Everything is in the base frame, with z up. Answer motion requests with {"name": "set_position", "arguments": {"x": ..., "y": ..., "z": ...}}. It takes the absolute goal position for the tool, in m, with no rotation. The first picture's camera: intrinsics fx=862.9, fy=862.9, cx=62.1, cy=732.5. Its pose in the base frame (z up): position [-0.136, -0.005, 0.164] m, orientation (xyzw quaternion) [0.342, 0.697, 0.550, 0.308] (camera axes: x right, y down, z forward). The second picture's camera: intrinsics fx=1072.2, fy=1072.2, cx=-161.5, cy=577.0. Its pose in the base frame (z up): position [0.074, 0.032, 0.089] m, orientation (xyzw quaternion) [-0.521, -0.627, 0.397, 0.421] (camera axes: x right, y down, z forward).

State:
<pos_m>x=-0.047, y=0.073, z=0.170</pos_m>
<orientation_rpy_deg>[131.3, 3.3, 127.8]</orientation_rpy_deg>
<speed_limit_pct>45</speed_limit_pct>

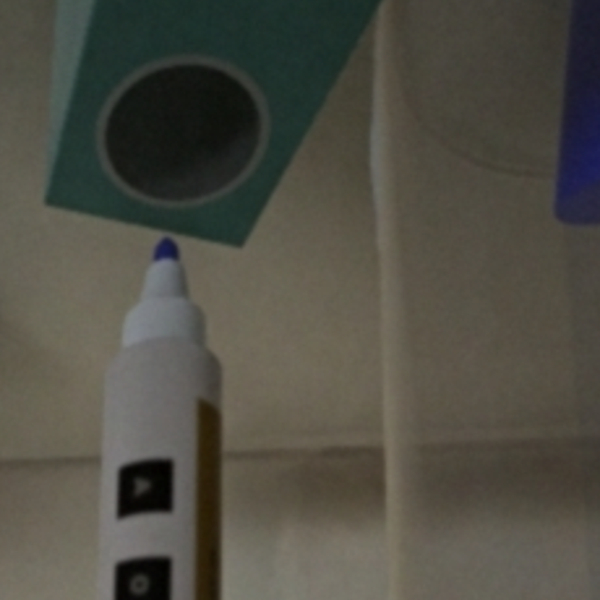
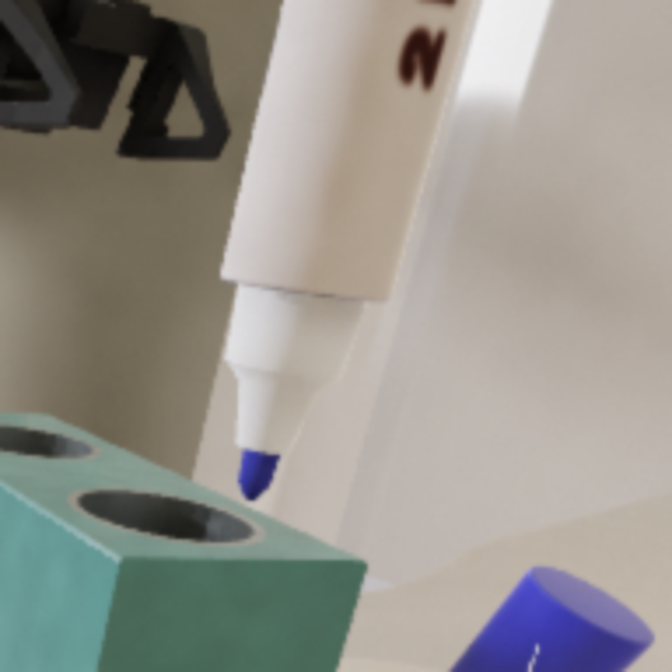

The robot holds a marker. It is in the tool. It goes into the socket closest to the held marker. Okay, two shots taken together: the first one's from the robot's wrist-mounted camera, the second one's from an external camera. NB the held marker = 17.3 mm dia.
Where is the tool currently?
x=-0.047, y=0.073, z=0.170

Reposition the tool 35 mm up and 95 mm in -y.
{"name": "set_position", "arguments": {"x": -0.047, "y": -0.022, "z": 0.205}}
